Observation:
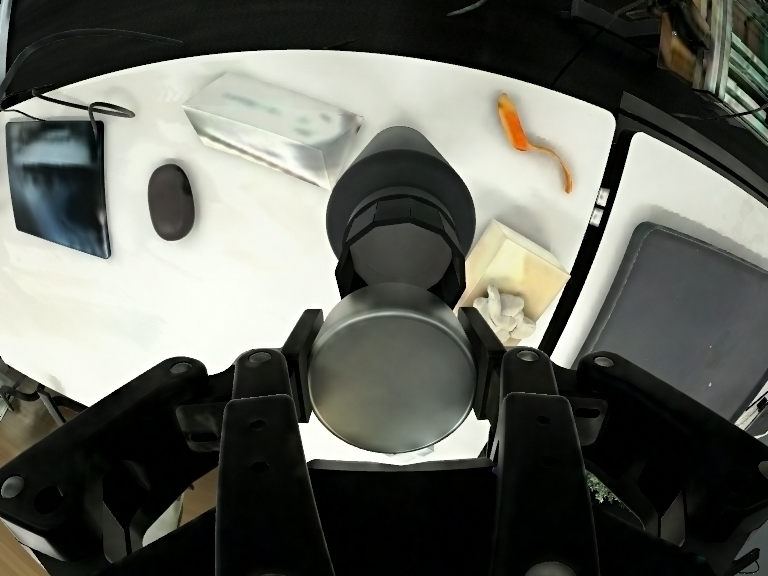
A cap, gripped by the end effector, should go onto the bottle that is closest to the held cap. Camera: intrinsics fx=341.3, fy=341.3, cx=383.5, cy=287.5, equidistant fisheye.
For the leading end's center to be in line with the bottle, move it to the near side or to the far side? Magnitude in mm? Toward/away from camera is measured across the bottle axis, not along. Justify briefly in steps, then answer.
Leading end at [391, 353], bottle at [401, 280]
Gap along the axis ≈ 11.2 mm
Pushed straight on, it lands at [392, 333]
Its miss has a component of 53.2 px to the far side
Scale that way ≈ 2.42 px/mm
Offset = 53.2 / 2.42 = 22.0 mm
=> Near side, 22.0 mm
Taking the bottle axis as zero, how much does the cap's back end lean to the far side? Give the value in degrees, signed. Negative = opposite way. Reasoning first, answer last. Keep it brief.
Leading end at [391, 353]
20 mm back along its center line: [391, 385]
If it were straight, that would be at [390, 398]
The difference has a component of 11.4 px to the near side
At about 2.31 px/mm, that's 11.4 / 2.31 = 4.9 mm
Its back end leans asin(4.9 / 20) = 14° that way, so its leading end points to the far side
=> -14
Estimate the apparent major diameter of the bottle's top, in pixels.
131 px
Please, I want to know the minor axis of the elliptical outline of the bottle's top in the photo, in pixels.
115 px
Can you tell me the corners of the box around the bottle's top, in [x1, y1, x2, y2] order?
[335, 217, 466, 332]
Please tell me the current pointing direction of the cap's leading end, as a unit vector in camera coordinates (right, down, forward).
[0.03, -0.27, 0.96]
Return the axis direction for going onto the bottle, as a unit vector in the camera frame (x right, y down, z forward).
[0.04, -0.50, 0.86]
